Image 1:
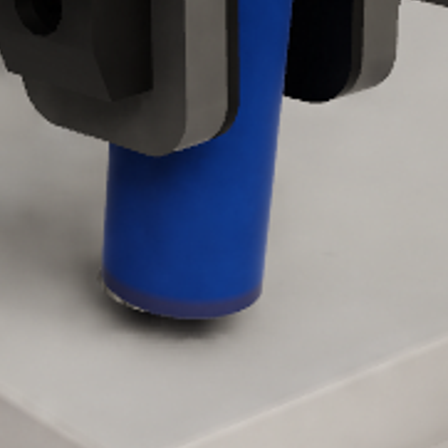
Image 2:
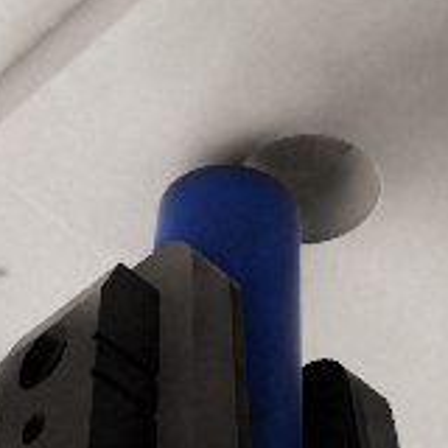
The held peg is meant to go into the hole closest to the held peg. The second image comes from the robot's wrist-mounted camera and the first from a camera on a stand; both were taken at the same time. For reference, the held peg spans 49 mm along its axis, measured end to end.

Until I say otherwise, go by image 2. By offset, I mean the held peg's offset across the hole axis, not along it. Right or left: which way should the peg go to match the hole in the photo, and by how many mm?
Right, 9.0 mm
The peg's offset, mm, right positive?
-9.0 mm
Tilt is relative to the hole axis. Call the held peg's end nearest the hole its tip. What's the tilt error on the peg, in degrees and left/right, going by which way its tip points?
4° right
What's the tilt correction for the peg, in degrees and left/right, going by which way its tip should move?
4° left
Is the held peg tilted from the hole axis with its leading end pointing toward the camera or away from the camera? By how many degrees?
Toward, 1°
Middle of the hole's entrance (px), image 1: (177, 281)
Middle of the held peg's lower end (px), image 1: (180, 282)
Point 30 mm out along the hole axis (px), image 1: (191, 19)
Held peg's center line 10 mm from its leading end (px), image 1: (187, 195)
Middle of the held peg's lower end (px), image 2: (228, 214)
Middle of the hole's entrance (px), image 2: (306, 192)
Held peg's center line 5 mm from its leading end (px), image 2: (226, 245)
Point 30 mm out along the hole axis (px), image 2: (329, 395)
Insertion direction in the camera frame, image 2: [0.08, -0.64, 0.77]
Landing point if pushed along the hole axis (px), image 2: (227, 191)
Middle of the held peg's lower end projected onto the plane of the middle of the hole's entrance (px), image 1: (178, 318)
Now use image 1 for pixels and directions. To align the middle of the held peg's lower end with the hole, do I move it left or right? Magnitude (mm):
Left, 0.4 mm
